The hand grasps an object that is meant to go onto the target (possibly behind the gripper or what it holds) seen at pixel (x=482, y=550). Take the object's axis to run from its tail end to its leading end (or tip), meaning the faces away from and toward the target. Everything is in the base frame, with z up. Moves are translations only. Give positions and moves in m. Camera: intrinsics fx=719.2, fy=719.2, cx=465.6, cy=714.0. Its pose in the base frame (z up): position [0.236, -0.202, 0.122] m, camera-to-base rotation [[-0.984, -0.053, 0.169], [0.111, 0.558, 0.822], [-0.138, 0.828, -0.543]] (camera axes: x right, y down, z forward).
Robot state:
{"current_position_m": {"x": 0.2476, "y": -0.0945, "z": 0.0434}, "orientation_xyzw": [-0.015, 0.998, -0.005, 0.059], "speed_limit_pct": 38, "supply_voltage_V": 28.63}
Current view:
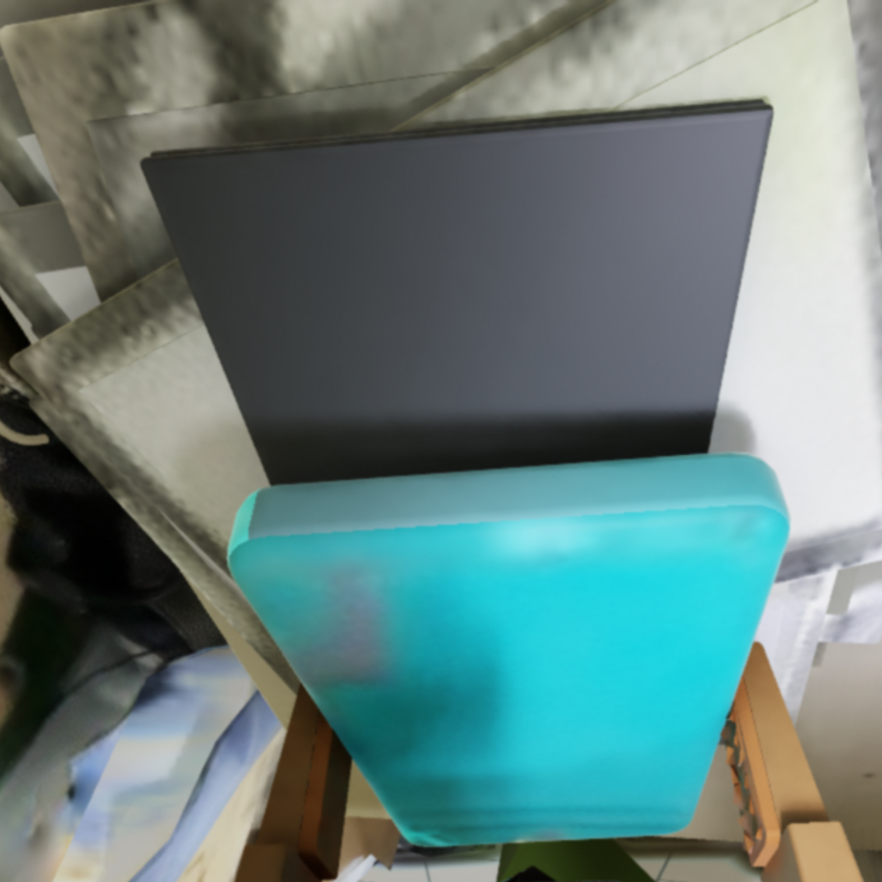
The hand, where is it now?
{"x": 0.2476, "y": -0.0945, "z": 0.0434}
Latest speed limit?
38%
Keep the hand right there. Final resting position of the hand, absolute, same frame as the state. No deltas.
{"x": 0.2476, "y": -0.0945, "z": 0.0434}
